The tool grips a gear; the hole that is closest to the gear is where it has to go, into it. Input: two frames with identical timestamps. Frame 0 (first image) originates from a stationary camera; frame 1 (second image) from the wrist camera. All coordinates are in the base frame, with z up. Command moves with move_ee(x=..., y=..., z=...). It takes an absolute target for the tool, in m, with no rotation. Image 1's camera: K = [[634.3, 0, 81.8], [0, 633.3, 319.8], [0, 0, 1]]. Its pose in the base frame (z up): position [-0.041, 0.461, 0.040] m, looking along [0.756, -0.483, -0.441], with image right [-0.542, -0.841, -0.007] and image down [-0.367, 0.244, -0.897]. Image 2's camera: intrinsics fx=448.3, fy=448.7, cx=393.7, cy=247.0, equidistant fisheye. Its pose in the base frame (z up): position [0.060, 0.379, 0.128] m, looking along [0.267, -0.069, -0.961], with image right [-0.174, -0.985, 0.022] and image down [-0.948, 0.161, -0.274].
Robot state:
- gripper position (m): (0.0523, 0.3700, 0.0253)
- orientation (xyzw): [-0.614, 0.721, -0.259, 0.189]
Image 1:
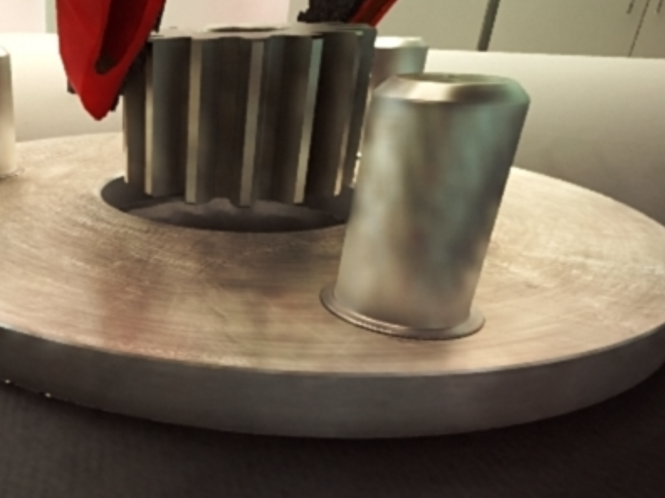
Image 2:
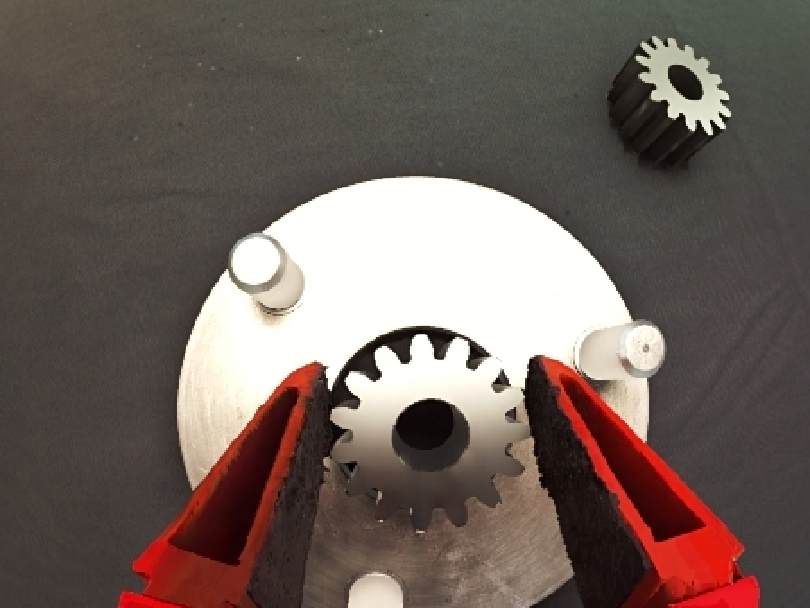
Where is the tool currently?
(0.0523, 0.3700, 0.0253)

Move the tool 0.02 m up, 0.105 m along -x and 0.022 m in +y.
move_ee(x=-0.0527, y=0.3920, z=0.0453)
